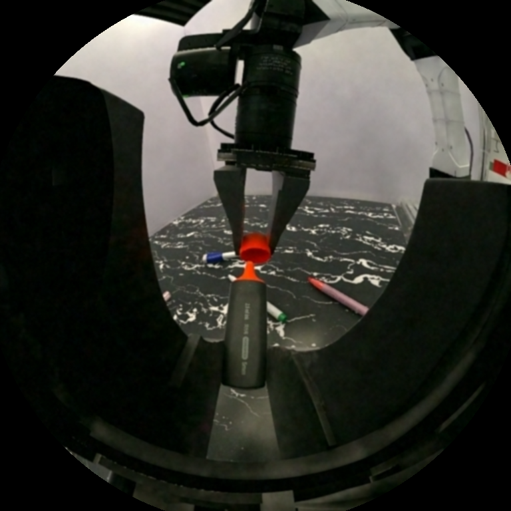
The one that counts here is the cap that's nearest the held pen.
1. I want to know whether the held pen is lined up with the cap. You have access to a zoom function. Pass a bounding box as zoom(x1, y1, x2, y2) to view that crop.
zoom(210, 230, 310, 330)
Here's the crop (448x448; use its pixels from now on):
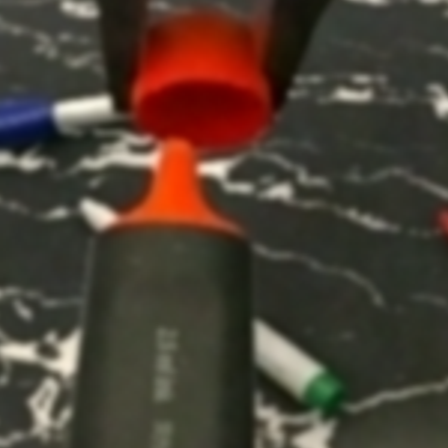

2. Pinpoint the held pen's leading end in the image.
(179, 139)

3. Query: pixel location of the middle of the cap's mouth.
(201, 115)

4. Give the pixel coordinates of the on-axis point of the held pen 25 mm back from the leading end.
(172, 241)

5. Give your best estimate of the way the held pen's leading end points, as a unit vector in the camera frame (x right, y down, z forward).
[0.02, -0.67, 0.74]

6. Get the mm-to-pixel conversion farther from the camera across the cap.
4.4

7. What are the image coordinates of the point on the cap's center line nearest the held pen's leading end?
(202, 132)

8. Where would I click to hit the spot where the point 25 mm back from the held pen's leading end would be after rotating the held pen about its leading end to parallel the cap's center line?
(176, 223)

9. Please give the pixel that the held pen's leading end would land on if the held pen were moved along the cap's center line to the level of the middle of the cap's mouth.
(179, 121)

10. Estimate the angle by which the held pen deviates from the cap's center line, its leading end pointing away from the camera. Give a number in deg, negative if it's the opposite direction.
-9.8

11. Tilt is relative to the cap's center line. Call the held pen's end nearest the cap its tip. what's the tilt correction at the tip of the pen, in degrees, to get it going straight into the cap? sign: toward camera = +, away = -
-9.8°

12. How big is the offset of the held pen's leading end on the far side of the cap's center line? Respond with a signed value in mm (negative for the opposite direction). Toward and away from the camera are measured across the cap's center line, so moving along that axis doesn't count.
1.5

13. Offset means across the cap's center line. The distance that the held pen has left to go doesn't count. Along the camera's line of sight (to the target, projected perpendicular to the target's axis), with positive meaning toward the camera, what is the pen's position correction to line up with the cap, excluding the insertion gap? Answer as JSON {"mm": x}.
{"mm": 1.5}

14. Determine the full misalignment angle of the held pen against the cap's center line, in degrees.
10.0
